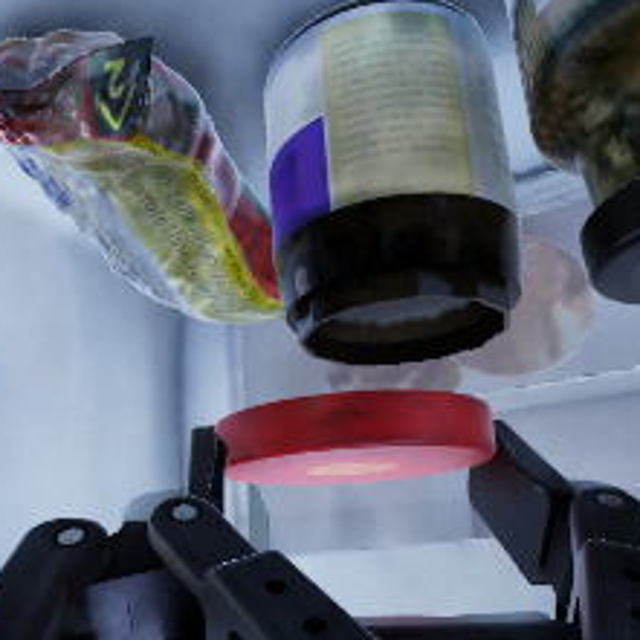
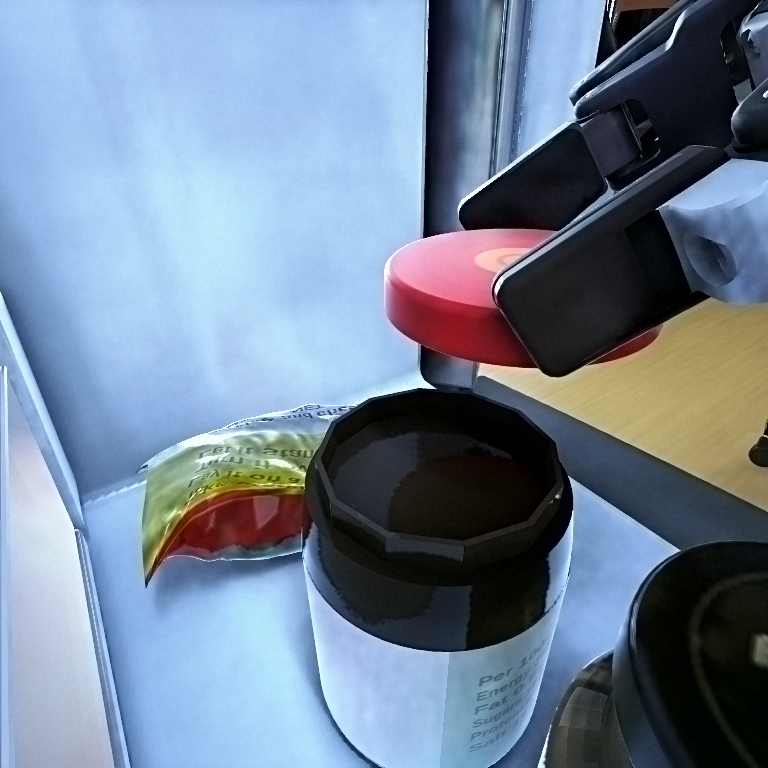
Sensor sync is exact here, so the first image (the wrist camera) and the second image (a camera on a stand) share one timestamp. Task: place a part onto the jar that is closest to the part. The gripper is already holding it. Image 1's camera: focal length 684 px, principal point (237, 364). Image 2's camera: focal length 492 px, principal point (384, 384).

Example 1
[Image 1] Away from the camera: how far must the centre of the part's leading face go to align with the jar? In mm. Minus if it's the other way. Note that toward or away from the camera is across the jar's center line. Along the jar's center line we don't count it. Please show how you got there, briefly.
Image 1: leading end at (347, 422), jar at (402, 336)
Image 2: leading end at (515, 305), jar at (436, 450)
Let g be the gap along the axis, d the offset away from image 1's camera, and s the offset to the right in image 1
s ≈ -15.8 mm
In image 1 it looks 18.7 mm out along the axis: 0.95 g + 0.32 d + 0.01 s = 18.7
In image 2 it looks 17.4 mm across the axis (right is positive): -0.94 d + 0.34 s = 17.4
Solving: g = 28.0 mm, d = -24.2 mm
Answer: 24.2

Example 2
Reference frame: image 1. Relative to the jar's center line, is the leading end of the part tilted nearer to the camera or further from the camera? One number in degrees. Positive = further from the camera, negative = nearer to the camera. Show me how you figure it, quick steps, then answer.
If it were straight, the part would be seen about 78° from end-on
It's seen about 79° from end-on
Its rear end leans 79 - 78 = 1° further from the camera, so its leading end points nearer to the camera
Answer: -1
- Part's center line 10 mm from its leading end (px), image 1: (351, 464)
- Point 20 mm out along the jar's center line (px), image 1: (410, 406)
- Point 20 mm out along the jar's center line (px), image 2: (440, 377)
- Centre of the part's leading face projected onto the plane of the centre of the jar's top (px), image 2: (503, 401)
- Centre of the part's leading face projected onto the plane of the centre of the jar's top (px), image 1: (338, 311)
